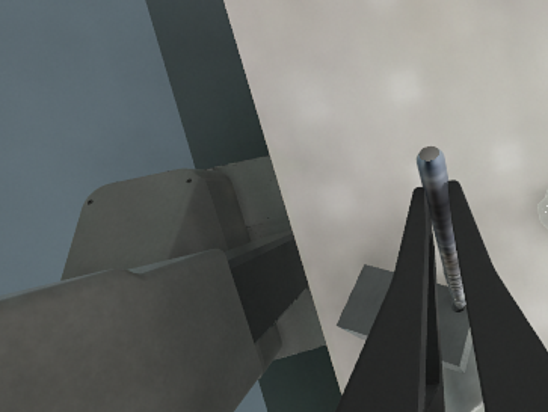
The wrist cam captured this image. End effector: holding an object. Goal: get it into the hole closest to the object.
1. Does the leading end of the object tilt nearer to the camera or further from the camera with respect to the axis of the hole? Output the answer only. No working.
Nearer

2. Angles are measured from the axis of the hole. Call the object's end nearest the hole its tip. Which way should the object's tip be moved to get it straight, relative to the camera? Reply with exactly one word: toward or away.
away

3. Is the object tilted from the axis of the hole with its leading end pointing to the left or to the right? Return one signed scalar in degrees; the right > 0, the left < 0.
-1.0

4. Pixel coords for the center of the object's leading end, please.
(460, 301)

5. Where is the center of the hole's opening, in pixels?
(458, 304)

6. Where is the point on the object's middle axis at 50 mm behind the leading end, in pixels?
(453, 267)

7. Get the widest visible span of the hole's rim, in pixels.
16 px

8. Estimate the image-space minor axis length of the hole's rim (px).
16 px

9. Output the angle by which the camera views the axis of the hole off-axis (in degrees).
16.2 degrees

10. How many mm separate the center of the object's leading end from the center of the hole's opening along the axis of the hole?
Hard to tell from this far: probably 1 to 24 mm. A closer look would settle it.

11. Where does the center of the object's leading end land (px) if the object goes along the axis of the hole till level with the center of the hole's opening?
(461, 306)

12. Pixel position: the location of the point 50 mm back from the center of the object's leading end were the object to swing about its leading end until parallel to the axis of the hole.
(452, 271)
